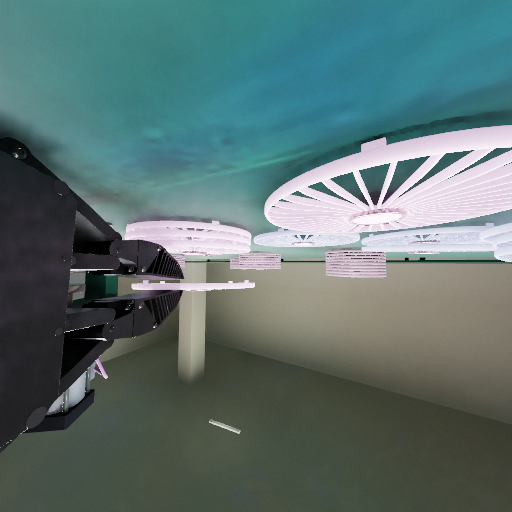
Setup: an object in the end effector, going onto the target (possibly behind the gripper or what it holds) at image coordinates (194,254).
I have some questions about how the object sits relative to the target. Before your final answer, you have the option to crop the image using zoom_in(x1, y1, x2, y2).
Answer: zoom_in(130, 220, 280, 370)
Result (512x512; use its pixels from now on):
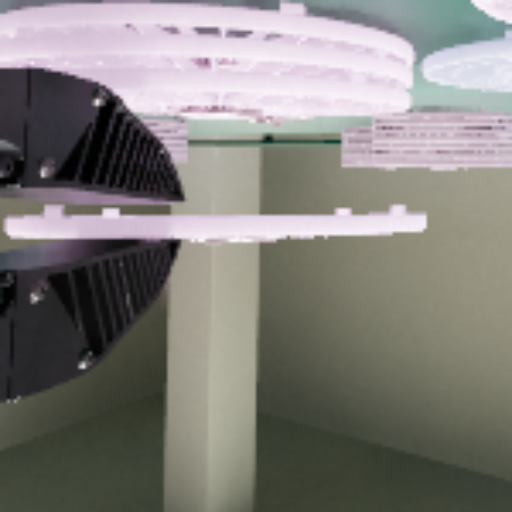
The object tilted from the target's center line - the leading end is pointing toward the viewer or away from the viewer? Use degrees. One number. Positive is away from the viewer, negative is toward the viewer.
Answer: 5
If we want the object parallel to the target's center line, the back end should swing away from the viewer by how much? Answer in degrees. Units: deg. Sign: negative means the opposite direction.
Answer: 5
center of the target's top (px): (218, 117)
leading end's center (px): (235, 207)
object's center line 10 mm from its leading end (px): (234, 234)
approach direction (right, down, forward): [0.01, -1.00, 0.05]
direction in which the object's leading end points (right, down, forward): [-0.01, -0.99, 0.14]
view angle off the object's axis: 89°
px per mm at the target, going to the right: 2.9
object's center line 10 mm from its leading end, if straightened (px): (234, 234)
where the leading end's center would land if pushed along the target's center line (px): (237, 117)
